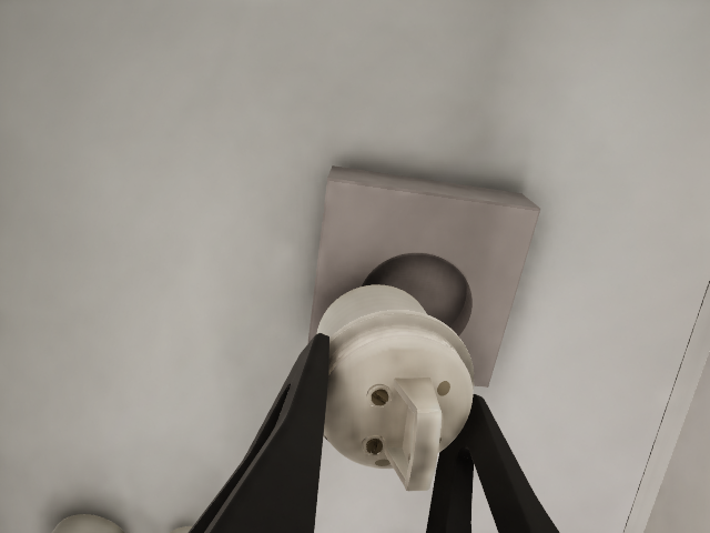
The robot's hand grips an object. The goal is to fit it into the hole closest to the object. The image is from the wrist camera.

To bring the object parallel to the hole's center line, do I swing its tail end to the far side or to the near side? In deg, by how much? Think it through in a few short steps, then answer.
Leading end at [373, 336]
50 mm back along its center line: [405, 429]
If it were straight, that would be at [375, 437]
The difference has a component of 2.9 px to the near side
At about 3.15 px/mm, that's 2.9 / 3.15 = 0.9 mm
Its tail end leans asin(0.9 / 50) = 1° that way, so its leading end points to the far side
Answer: Far side, 1°

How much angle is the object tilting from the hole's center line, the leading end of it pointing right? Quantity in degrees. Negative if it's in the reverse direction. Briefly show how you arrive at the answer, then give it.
Leading end at [373, 336]
50 mm back along its center line: [405, 429]
If it were straight, that would be at [375, 437]
The difference has a component of 31.3 px right
At about 3.93 px/mm, that's 31.3 / 3.93 = 8.0 mm
Its tail end leans asin(8.0 / 50) = 9° that way, so its leading end points left
Answer: -9

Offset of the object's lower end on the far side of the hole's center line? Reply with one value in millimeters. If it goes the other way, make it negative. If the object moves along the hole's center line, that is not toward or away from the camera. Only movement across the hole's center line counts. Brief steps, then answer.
Leading end at [373, 336], hole at [414, 306]
Gap along the axis ≈ 8.0 mm
Pushed straight in, it lands at [373, 325]
Its miss has a component of 15.1 px to the far side
Scale that way ≈ 2.45 px/mm
Offset = 15.1 / 2.45 = 6.2 mm
Answer: 6.2

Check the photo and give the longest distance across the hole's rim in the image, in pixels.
115 px

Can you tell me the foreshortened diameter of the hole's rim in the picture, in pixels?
102 px

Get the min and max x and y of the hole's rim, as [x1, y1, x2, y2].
[357, 253, 472, 355]

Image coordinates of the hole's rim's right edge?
[472, 301]

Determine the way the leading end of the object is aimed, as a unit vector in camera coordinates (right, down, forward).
[-0.13, -0.34, 0.93]

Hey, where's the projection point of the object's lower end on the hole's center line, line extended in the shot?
[416, 317]

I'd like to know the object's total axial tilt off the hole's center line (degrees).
9°
